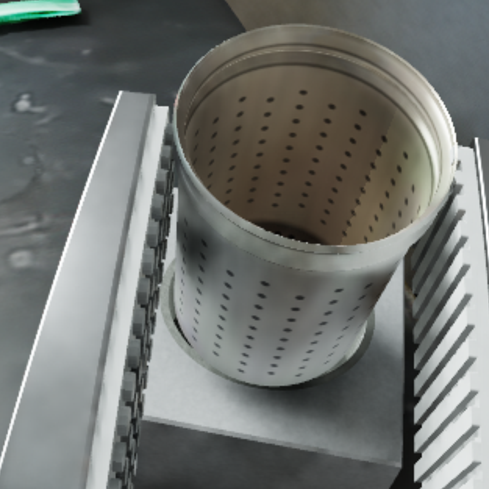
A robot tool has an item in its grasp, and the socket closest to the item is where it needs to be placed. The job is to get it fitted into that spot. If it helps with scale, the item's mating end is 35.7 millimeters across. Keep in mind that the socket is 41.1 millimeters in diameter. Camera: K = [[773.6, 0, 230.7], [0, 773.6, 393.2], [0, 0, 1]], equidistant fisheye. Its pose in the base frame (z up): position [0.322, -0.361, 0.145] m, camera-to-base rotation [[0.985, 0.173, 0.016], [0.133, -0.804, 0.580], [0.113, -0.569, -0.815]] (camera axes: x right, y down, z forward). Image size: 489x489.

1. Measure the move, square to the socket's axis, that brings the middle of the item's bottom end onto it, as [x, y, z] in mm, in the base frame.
[0.7, 7.6, 0.0]
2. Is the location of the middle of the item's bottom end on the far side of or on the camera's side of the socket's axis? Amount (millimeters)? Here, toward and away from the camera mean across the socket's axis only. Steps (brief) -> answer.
Leading end at [268, 300], socket at [269, 300]
Gap along the axis ≈ 8.3 mm
Pushed straight in, it lands at [261, 328]
Its miss has a component of 28.4 px towards the camera
Scale that way ≈ 3.71 px/mm
Offset = 28.4 / 3.71 = 7.7 mm
Answer: Camera's side, 7.7 mm
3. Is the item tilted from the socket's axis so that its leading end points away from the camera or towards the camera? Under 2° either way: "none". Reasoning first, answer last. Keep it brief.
Leading end at [268, 300]
50 mm back along its center line: [315, 140]
If it were straight, that would be at [318, 75]
The difference has a component of 52.0 px towards the camera
At about 3.77 px/mm, that's 52.0 / 3.77 = 13.8 mm
Its upper end leans asin(13.8 / 50) = 16° that way, so its leading end points away from the camera
Answer: Away
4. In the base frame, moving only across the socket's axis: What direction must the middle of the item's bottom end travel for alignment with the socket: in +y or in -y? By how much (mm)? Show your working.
Move right ≈ 0.2 mm, along [1.00, -0.06, 0.00]
Move away from the camera ≈ 7.7 mm, along [0.06, 1.00, 0.00]
y: 0.2 × -0.06 + 7.7 × 1.0 = 7.7 mm
Answer: +y, 7.7 mm
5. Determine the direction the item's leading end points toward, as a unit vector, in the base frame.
[-0.01, 0.28, -0.96]
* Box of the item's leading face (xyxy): [175, 221, 358, 388]
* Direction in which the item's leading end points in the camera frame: [-0.08, 0.32, 0.94]
